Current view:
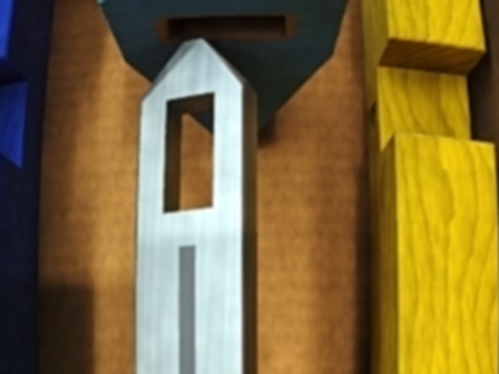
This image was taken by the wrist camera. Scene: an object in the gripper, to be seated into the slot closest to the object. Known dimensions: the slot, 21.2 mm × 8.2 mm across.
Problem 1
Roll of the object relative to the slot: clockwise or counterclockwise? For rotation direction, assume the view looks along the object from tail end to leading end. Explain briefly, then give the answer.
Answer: Across its leading end, its midline runs from (183, 49) to (215, 43)
Matched to the slot, that would run from (182, 46) to (216, 45)
So it's rolled about 17° counterclockwise
So: counterclockwise
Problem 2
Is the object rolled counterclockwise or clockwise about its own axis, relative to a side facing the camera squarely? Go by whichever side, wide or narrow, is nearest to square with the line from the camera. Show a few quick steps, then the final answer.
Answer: Across its leading end, its midline runs from (183, 49) to (215, 43)
Square to the camera, that would run from (182, 46) to (216, 46)
So it's rolled about 22° counterclockwise
So: counterclockwise
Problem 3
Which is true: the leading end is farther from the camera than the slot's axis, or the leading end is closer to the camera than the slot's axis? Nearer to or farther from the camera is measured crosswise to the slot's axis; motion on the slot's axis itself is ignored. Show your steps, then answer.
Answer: Leading end at (199, 46), slot at (225, 27)
Gap along the axis ≈ 0.9 mm
Pushed straight in, it lands at (199, 41)
Its miss has a component of 14.0 px farther from the camera
Scale that way ≈ 2.64 px/mm
Offset = 14.0 / 2.64 = 5.3 mm
So: farther
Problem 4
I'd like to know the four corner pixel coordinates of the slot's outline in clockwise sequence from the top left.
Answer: (161, 19), (288, 15), (285, 38), (167, 41)
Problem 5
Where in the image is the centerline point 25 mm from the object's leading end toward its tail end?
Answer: (196, 166)
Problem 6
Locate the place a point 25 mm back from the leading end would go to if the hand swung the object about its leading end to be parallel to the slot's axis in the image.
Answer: (198, 168)
